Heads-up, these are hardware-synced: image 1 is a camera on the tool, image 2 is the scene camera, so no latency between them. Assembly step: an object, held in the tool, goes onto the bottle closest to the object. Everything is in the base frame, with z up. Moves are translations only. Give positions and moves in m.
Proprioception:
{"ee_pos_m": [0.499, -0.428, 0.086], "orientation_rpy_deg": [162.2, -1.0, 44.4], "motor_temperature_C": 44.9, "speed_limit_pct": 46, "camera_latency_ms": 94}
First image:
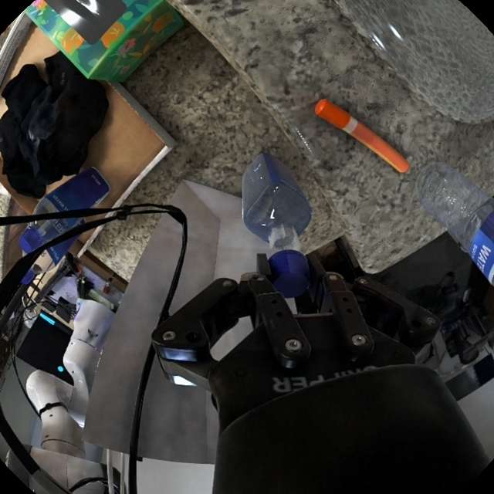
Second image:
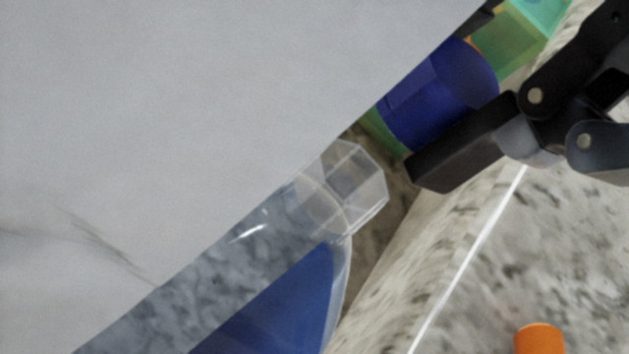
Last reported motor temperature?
44.9 C

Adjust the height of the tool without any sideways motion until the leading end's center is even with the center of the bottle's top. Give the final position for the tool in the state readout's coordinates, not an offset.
[0.499, -0.428, 0.060]
